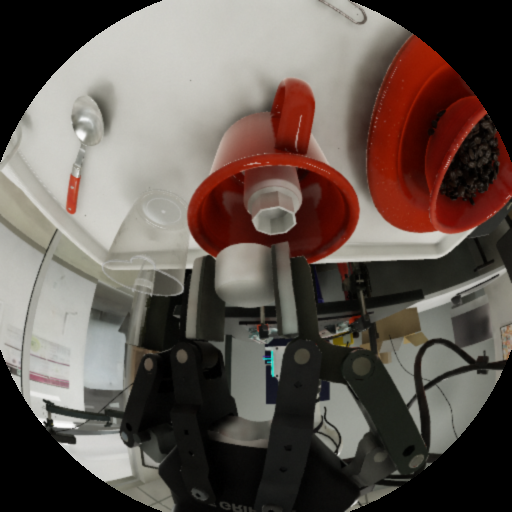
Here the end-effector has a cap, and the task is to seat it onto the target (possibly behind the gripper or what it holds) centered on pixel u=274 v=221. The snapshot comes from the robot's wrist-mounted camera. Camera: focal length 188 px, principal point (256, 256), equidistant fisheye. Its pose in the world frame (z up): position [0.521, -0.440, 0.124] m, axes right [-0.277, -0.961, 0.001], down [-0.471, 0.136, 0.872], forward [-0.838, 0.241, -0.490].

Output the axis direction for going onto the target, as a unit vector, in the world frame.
[0.00, 0.00, -1.00]
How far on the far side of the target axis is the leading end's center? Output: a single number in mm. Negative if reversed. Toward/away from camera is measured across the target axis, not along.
-3.7
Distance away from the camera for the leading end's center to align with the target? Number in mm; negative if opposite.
3.7
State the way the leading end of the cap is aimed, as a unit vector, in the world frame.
[-0.14, 0.03, -0.99]
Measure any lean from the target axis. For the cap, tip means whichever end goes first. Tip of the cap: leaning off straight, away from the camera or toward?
Away
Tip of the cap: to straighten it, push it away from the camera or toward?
Toward
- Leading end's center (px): (249, 265)
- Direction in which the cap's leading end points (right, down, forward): [0.01, -0.79, 0.61]
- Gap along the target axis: 29.3 mm
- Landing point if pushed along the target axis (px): (250, 218)
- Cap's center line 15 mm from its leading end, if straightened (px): (248, 295)
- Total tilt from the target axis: 8°
